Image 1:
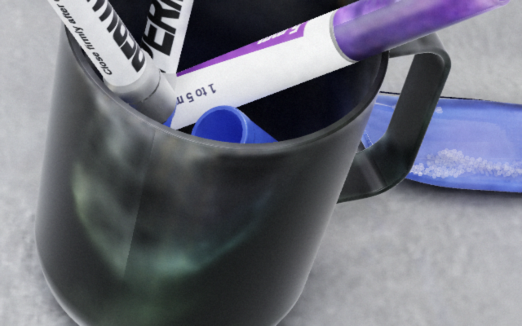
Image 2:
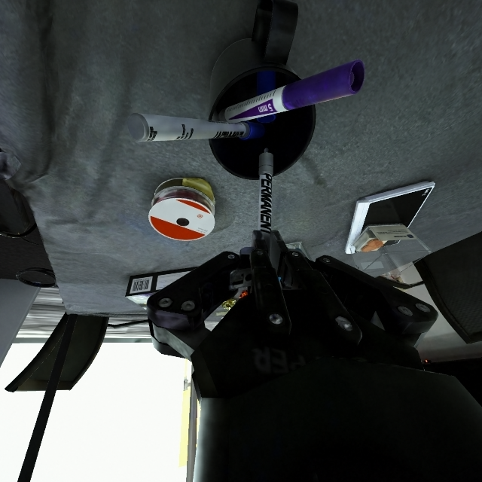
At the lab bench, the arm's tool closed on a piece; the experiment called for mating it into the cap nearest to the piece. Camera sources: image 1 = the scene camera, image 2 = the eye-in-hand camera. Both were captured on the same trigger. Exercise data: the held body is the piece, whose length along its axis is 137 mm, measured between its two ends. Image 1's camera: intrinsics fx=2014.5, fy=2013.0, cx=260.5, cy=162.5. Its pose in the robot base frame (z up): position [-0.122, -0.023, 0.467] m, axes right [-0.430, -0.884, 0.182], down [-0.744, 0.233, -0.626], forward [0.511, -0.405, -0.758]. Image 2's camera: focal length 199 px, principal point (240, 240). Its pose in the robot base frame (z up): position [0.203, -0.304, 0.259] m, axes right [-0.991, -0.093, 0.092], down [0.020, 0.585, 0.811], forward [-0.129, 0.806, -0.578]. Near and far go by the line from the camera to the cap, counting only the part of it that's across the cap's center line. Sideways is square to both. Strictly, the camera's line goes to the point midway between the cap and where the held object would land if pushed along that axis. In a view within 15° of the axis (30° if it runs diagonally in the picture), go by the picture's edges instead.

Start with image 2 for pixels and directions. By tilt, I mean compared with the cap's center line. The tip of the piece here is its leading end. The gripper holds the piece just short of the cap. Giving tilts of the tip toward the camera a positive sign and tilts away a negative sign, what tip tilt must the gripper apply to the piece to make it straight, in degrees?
+12°

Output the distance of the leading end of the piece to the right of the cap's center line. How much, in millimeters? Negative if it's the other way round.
0.4

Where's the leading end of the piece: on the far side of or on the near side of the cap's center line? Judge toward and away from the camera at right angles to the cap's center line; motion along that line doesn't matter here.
far side

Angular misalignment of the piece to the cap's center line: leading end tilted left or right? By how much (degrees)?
right, 1 degree
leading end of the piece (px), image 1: (163, 120)
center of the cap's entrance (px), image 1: (218, 135)
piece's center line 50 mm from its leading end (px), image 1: (87, 13)
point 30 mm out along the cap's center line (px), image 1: (162, 95)
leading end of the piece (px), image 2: (266, 148)
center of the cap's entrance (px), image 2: (266, 118)
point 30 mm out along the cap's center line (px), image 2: (265, 153)
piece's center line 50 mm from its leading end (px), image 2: (265, 201)
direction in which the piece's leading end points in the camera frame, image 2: [0.03, -0.99, 0.11]
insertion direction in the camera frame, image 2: [-0.01, -1.00, -0.09]
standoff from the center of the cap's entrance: 23.5 mm
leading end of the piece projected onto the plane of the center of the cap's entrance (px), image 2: (266, 121)
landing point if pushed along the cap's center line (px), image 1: (206, 150)

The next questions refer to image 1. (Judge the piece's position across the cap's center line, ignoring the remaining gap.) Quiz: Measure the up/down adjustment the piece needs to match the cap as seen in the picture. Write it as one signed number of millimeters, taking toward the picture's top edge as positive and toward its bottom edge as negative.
+5.1 mm
